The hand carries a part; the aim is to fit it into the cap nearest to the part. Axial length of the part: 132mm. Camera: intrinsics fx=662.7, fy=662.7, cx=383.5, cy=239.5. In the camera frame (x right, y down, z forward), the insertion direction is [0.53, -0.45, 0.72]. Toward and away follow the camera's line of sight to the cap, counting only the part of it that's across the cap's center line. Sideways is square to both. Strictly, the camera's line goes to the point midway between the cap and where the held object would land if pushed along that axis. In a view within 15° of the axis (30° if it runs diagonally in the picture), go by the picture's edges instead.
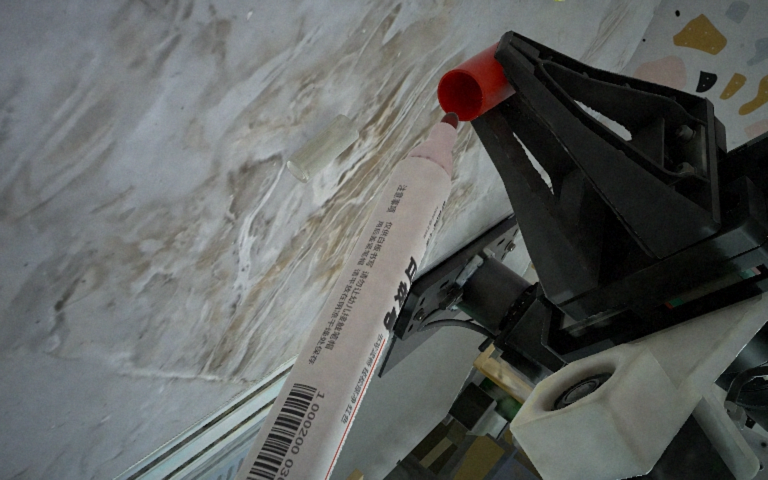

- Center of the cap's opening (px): (460, 96)
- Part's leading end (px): (453, 114)
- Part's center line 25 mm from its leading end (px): (424, 175)
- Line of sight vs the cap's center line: 32°
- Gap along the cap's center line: 9 mm
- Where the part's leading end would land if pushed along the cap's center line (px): (468, 104)
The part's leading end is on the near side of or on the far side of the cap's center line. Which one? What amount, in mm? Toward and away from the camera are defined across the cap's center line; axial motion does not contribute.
Near side, 1 mm
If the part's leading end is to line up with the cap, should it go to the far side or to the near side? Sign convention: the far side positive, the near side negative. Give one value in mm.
+1
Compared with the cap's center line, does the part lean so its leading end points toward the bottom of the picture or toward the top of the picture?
Up
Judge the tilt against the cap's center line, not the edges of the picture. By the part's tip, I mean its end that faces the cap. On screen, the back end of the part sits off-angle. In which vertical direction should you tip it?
Up
